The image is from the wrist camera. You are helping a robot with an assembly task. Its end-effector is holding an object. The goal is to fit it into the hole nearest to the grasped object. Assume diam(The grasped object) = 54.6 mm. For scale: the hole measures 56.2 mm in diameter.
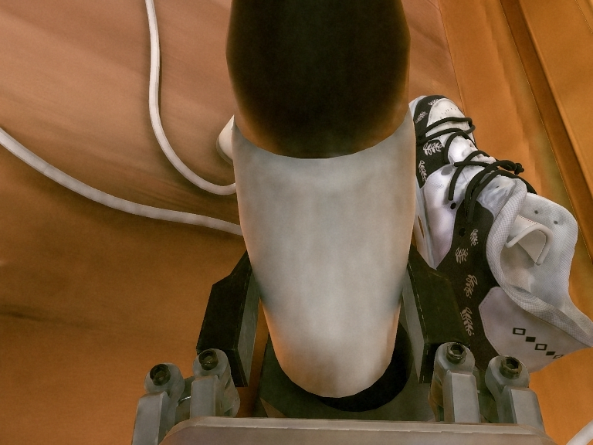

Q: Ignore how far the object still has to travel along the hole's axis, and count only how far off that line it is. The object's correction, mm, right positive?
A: 8.7 mm
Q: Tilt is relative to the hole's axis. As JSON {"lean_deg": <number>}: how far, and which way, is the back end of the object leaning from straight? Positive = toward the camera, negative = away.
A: {"lean_deg": -2}
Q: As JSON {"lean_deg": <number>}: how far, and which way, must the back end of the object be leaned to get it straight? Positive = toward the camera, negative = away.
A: {"lean_deg": 2}
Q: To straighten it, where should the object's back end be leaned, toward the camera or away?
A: It should be leaned toward the camera.
